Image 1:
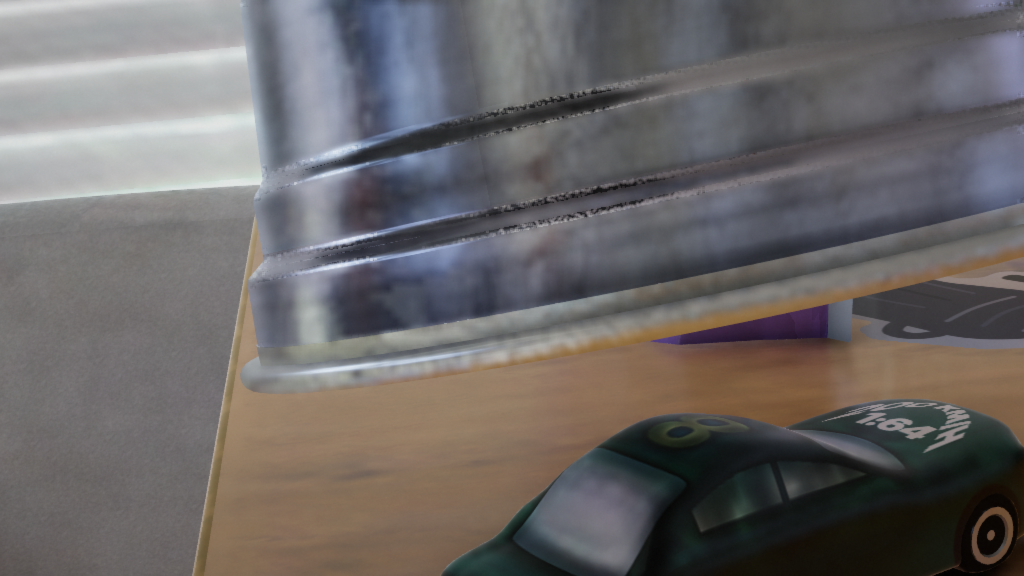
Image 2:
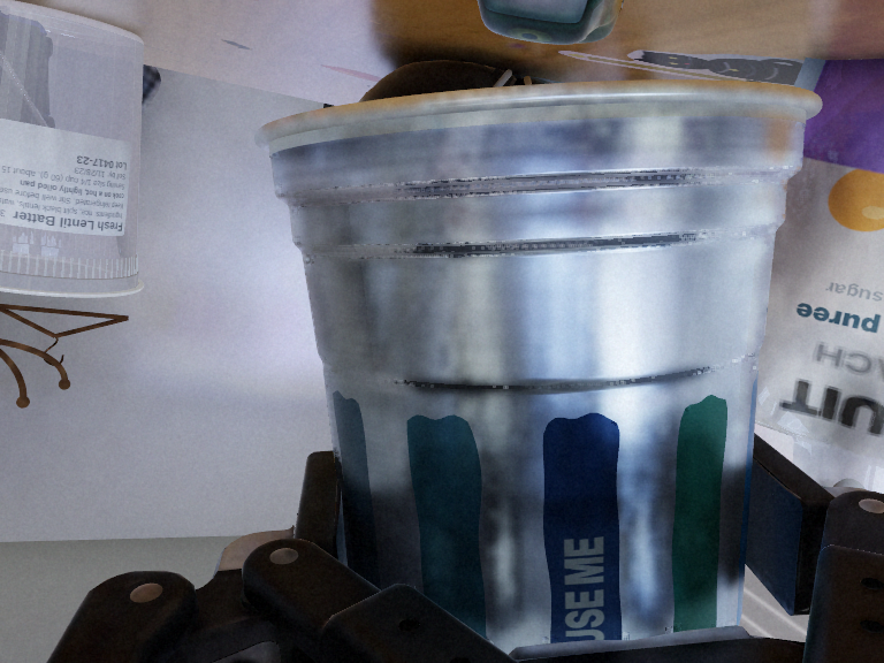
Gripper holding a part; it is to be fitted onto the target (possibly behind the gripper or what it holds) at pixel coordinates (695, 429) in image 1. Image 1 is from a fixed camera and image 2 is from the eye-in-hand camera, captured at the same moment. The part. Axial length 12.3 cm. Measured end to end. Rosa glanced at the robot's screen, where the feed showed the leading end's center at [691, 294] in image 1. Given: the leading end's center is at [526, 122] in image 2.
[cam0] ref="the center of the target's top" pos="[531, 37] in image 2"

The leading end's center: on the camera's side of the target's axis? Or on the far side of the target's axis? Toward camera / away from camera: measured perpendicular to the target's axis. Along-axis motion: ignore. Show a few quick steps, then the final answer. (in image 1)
Image 1: leading end at [691, 294], target at [695, 429]
Image 2: leading end at [526, 122], target at [531, 37]
Let g be the gap along the axis, d the offset away from image 1's camera, and s the offset to the right in image 1
s ≈ 0.5 mm
In image 1 it looks 14.2 mm out along the axis: 0.94 g + 0.33 d = 14.2
In image 2 it looks 2.1 mm across the axis (right is positive): 0.85 d - 0.53 s = 2.1
Solving: g = 14.1 mm, d = 2.8 mm
Answer: far side
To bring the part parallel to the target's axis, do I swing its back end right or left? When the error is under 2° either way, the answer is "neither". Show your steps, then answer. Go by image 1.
Leading end at [691, 294]
30 mm back along its center line: [634, 16]
If it were straight, that would be at [671, 11]
The difference has a component of 37.1 px left
At about 9.67 px/mm, that's 37.1 / 9.67 = 3.8 mm
Its back end leans asin(3.8 / 30) = 7° that way, so its leading end points right
Answer: right
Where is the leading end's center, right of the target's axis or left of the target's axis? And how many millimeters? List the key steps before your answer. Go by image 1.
Leading end at [691, 294], target at [695, 429]
Gap along the axis ≈ 14.1 mm
Pushed straight on, it lands at [699, 419]
Its miss has a component of 4.9 px right
Scale that way ≈ 9.35 px/mm
Offset = 4.9 / 9.35 = 0.5 mm
Answer: right, 0.5 mm
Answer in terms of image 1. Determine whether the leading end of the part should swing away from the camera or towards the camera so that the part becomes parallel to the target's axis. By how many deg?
away, 11°
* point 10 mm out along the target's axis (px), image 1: [689, 339]
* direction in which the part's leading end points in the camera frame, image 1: [0.20, 0.98, 0.05]
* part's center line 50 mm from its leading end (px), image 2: [534, 393]
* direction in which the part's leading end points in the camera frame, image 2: [-0.05, -0.99, -0.15]
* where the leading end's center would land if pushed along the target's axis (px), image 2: [542, 42]
